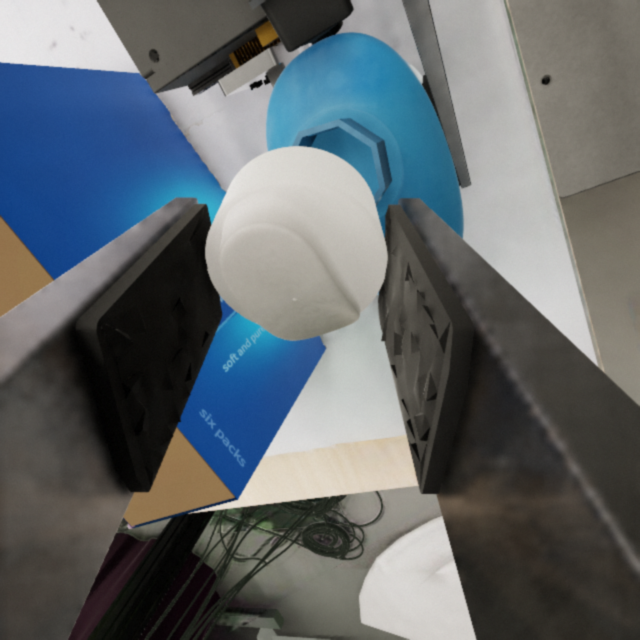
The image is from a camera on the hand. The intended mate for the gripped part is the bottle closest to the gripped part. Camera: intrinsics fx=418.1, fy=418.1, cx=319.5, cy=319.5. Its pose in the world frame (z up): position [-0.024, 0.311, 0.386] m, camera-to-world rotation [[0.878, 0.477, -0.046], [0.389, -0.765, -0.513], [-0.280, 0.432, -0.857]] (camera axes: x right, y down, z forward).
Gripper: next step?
Swing the gripped part's tail end 15.3° left and 15.2° up in the image, pivoting on its leading end. Move the gripped part 6 mm up in the image. Then guide it straight on.
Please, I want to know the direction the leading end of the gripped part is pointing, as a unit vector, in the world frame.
[-0.35, 0.13, -0.93]
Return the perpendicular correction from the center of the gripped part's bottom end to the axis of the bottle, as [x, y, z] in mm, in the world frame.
[-1.7, 5.6, 0.0]
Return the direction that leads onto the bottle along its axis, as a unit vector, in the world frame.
[0.00, 0.00, -1.00]
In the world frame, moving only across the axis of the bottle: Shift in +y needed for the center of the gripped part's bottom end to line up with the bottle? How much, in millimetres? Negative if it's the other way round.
6
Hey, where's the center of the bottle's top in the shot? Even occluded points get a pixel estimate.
(331, 179)
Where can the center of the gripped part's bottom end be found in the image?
(300, 224)
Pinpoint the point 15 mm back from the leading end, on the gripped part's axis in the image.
(296, 266)
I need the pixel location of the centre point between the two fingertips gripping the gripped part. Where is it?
(299, 264)
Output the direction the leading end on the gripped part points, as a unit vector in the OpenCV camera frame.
[0.01, -0.67, 0.74]
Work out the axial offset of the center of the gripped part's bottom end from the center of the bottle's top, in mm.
22
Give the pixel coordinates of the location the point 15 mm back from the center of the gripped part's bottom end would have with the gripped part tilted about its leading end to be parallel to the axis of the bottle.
(272, 244)
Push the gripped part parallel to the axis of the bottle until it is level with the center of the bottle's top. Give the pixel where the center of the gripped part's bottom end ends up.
(328, 203)
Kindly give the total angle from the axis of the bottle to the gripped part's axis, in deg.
21.9
